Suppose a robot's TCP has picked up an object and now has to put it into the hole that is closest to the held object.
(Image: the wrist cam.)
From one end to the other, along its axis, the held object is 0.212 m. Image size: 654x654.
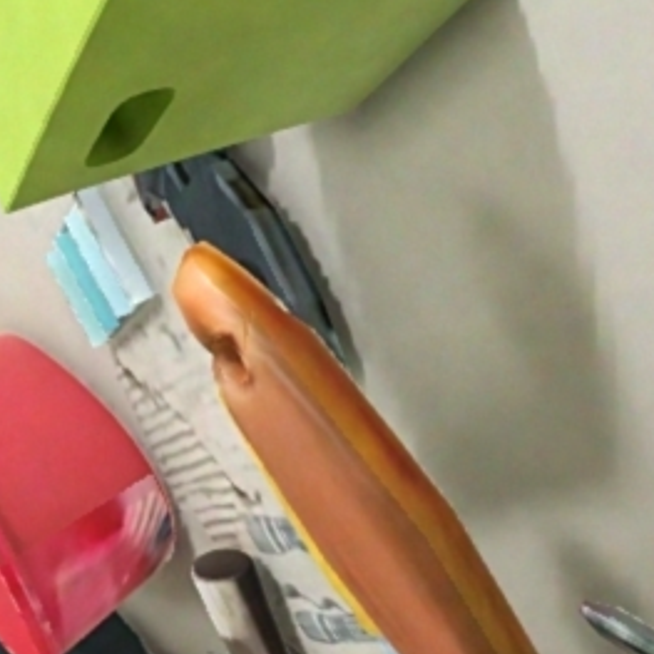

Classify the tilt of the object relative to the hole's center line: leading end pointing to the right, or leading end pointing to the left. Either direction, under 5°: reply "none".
none
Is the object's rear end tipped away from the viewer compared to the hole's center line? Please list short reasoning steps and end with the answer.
Leading end at (189, 249)
50 mm back along its center line: (366, 515)
If it were straight, that would be at (351, 529)
The difference has a component of 3.2 px away from the viewer
At about 1.31 px/mm, that's 3.2 / 1.31 = 2.4 mm
Its rear end leans asin(2.4 / 50) = 3° that way, so its leading end points toward the viewer
So: yes
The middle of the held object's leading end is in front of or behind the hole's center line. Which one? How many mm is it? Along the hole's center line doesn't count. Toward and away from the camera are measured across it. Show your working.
Leading end at (189, 249), hole at (128, 129)
Gap along the axis ≈ 25.2 mm
Pushed straight in, it lands at (117, 119)
Its miss has a component of 14.0 px toward the viewer
Scale that way ≈ 2.29 px/mm
Offset = 14.0 / 2.29 = 6.1 mm
So: in front, 6.1 mm
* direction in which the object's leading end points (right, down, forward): [-0.55, -0.83, 0.06]
